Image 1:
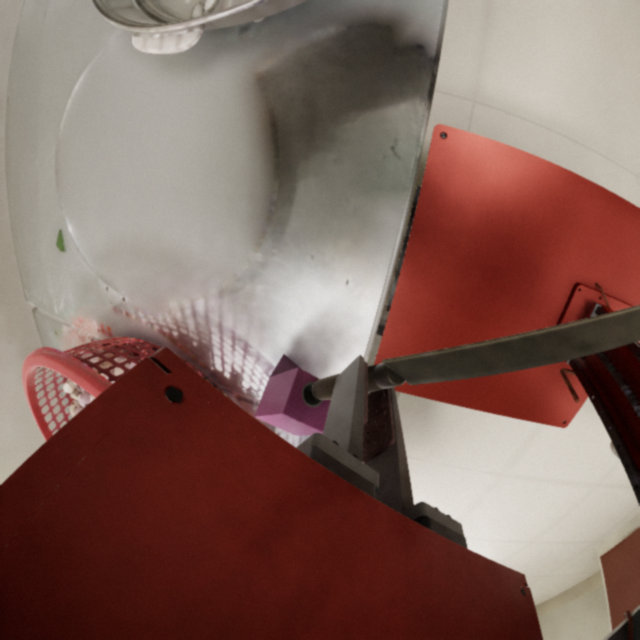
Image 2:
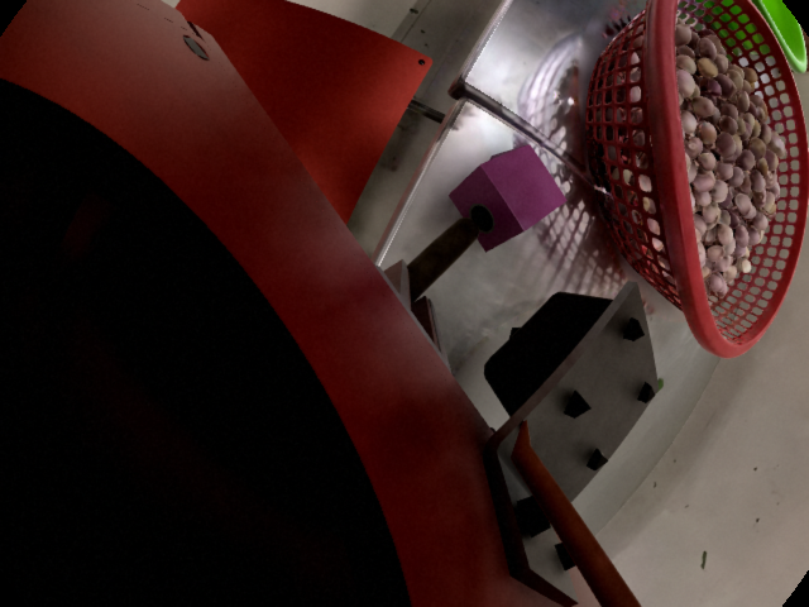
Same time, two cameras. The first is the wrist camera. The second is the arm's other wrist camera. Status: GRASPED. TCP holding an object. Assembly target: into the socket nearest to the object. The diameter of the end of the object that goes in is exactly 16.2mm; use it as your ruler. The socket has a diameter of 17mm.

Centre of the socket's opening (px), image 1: x=312, y=394
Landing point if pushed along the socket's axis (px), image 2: x=480, y=220
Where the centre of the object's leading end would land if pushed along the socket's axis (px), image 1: x=313, y=391

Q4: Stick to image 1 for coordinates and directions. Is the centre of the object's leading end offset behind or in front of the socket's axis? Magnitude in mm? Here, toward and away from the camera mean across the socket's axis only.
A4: 0.8 mm behind
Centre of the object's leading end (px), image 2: x=469, y=227
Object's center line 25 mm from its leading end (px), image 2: x=446, y=248

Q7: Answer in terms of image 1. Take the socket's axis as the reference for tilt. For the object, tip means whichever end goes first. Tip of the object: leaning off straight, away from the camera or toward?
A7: Away
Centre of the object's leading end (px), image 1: x=320, y=390
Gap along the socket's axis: 9.8 mm
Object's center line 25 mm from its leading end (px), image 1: x=334, y=387
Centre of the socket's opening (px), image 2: x=481, y=218

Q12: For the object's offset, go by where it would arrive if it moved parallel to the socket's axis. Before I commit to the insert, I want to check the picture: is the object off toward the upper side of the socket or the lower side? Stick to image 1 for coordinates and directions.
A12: It's off toward the upper side in the picture.

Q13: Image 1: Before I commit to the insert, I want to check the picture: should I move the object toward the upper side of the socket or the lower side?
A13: Move it toward the lower side in the picture.
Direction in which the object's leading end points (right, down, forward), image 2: [0.62, -0.62, 0.48]
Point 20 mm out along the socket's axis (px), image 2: x=459, y=231

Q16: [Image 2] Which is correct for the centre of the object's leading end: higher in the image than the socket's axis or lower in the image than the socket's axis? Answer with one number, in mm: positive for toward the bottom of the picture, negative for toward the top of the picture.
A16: 0.7
